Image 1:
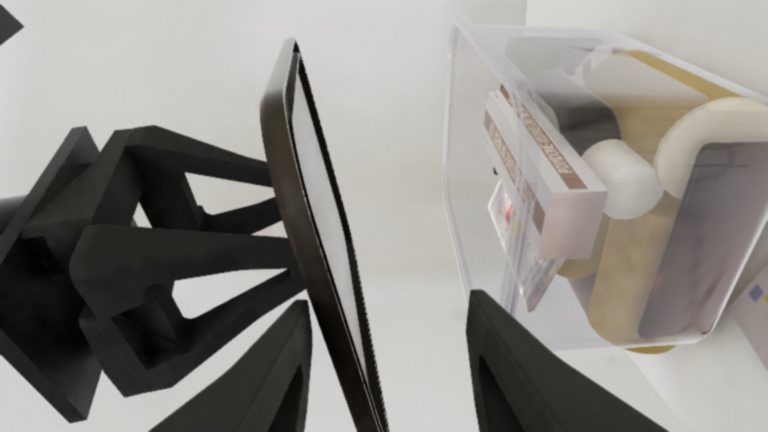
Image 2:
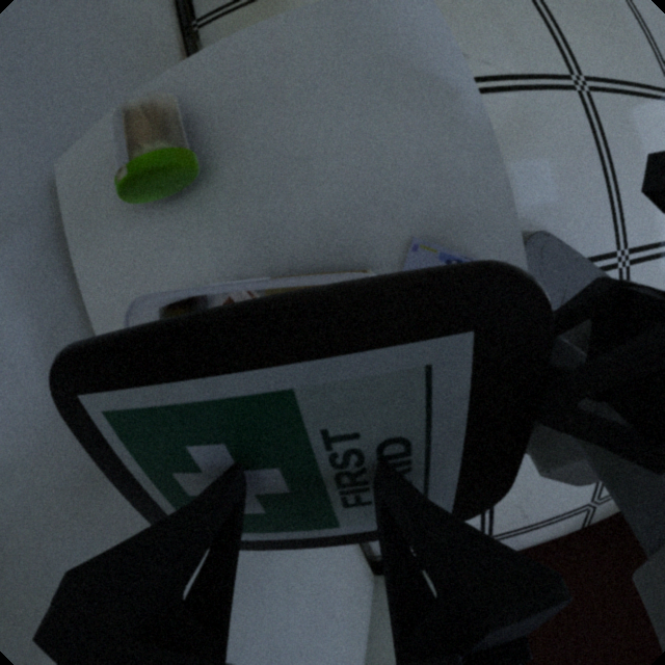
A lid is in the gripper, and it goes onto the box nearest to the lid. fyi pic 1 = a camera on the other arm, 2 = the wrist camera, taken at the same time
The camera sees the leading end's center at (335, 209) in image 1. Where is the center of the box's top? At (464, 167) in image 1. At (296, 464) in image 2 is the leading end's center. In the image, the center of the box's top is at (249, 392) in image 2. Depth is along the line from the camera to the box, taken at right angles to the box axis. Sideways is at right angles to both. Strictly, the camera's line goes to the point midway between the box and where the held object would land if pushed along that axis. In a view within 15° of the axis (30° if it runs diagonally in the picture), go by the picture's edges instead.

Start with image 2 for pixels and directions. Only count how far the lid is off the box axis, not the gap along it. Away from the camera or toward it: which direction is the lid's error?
Toward the camera.
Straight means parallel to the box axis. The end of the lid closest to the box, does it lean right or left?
It leans left.
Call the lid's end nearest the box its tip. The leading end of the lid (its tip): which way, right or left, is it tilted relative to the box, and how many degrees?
Left, 13°
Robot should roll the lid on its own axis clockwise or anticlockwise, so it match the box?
clockwise
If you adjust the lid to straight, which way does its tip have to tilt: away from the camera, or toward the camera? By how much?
Away from the camera, 3 degrees
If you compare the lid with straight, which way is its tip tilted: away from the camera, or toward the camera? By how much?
Toward the camera, 3 degrees
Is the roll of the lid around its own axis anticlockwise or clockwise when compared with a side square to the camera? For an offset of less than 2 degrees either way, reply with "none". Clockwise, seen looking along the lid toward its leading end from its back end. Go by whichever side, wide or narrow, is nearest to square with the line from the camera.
anticlockwise
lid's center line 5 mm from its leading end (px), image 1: (324, 212)
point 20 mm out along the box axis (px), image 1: (426, 168)
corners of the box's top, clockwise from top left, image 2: (114, 298), (409, 270), (407, 478), (164, 458)
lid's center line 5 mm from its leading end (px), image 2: (296, 474)
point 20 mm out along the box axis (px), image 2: (235, 410)
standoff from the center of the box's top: 62.7 mm
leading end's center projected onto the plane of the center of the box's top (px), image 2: (324, 387)
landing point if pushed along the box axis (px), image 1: (481, 206)
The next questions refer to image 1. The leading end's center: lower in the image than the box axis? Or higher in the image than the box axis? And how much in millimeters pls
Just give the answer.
18.4 mm lower
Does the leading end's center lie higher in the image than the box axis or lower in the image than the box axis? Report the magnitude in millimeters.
18.4 mm lower
